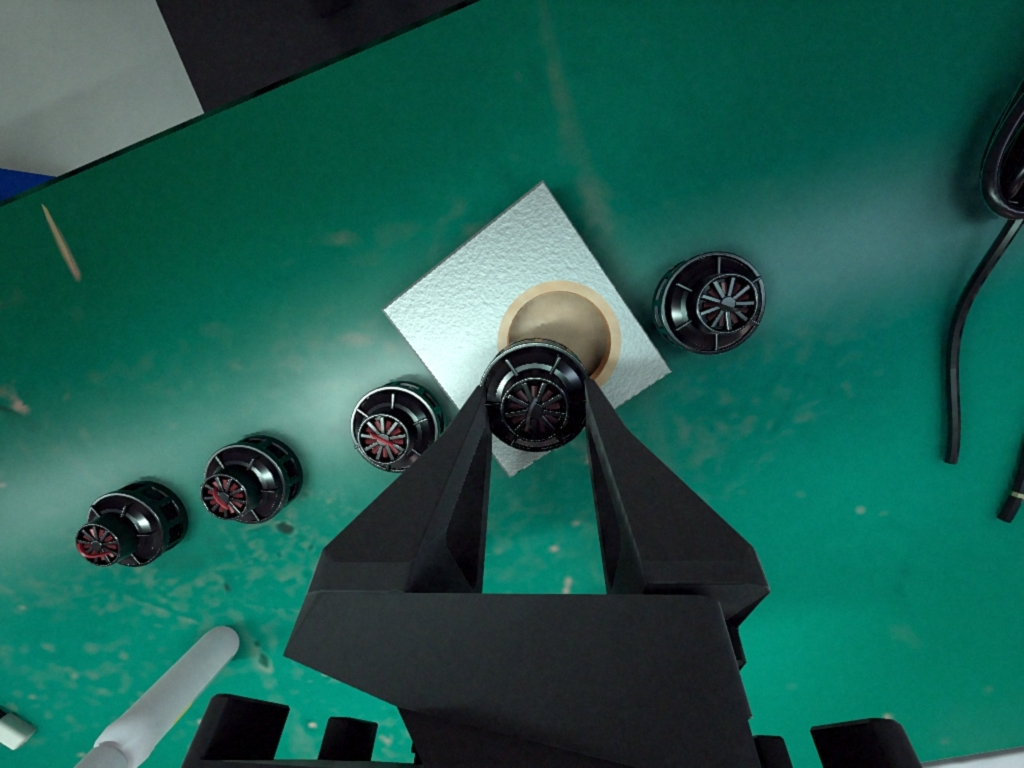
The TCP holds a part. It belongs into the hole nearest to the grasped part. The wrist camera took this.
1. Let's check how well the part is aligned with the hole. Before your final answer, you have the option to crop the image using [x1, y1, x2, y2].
[360, 220, 690, 550]
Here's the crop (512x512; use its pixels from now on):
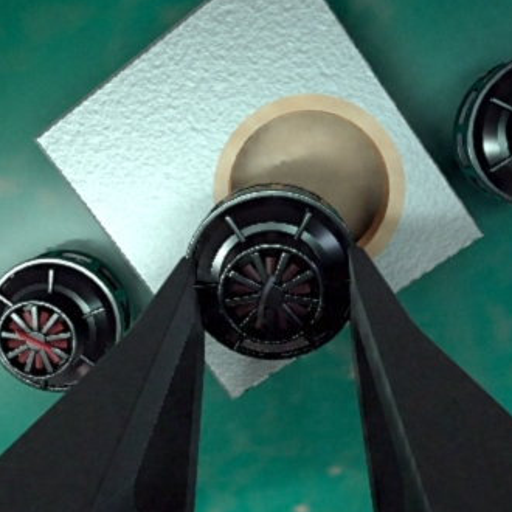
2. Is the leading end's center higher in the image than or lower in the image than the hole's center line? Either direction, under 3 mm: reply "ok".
Lower
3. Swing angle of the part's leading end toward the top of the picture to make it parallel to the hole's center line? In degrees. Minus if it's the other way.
-4
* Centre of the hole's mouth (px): (308, 192)
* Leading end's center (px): (272, 261)
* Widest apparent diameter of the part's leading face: 161 px
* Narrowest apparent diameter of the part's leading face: 154 px
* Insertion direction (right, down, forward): [0.07, -0.19, 0.98]
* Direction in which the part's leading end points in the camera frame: [0.07, -0.25, 0.96]
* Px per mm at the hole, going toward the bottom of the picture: 4.1
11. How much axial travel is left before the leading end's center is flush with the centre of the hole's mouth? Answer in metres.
Hard to tell when looking along the axis: roughly 0.000 to 0.013 m. A look from the side would help.
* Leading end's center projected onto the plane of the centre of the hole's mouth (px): (273, 256)
